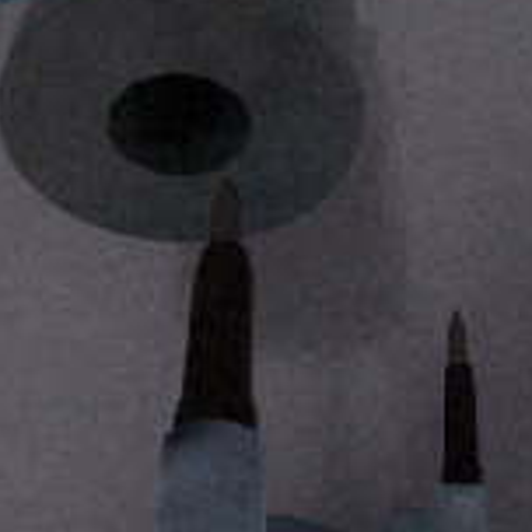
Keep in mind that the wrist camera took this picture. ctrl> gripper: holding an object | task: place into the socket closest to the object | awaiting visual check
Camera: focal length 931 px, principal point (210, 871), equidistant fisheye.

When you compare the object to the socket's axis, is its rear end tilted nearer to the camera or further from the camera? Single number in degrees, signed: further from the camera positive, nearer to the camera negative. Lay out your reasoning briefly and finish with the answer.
Leading end at (228, 181)
20 mm back along its center line: (214, 431)
If it were straight, that would be at (213, 430)
The difference has a component of 1.8 px further from the camera
At about 10.21 px/mm, that's 1.8 / 10.21 = 0.2 mm
Its rear end leans asin(0.2 / 20) = 1° that way, so its leading end points nearer to the camera
Answer: 1

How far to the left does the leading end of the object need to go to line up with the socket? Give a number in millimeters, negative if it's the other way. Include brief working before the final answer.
Leading end at (228, 181), socket at (178, 127)
Gap along the axis ≈ 3.1 mm
Pushed straight in, it lands at (230, 151)
Its miss has a component of 54.0 px to the right
Scale that way ≈ 15.92 px/mm
Offset = 54.0 / 15.92 = 3.4 mm
Answer: 3.4

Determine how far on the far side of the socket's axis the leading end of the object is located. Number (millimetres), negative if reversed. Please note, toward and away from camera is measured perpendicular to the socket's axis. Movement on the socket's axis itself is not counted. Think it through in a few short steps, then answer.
Leading end at (228, 181), socket at (178, 127)
Gap along the axis ≈ 3.1 mm
Pushed straight in, it lands at (230, 151)
Its miss has a component of 21.0 px further from the camera
Scale that way ≈ 11.16 px/mm
Offset = 21.0 / 11.16 = 1.9 mm
Answer: 1.9

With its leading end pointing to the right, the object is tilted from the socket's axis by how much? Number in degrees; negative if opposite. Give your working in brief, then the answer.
Leading end at (228, 181)
20 mm back along its center line: (214, 431)
If it were straight, that would be at (213, 430)
The difference has a component of 1.7 px to the right
At about 19.31 px/mm, that's 1.7 / 19.31 = 0.1 mm
Its rear end leans asin(0.1 / 20) = 0° that way
Answer: 0
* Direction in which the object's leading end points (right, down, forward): [0.05, -0.99, 0.10]
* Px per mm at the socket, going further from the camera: 11.4
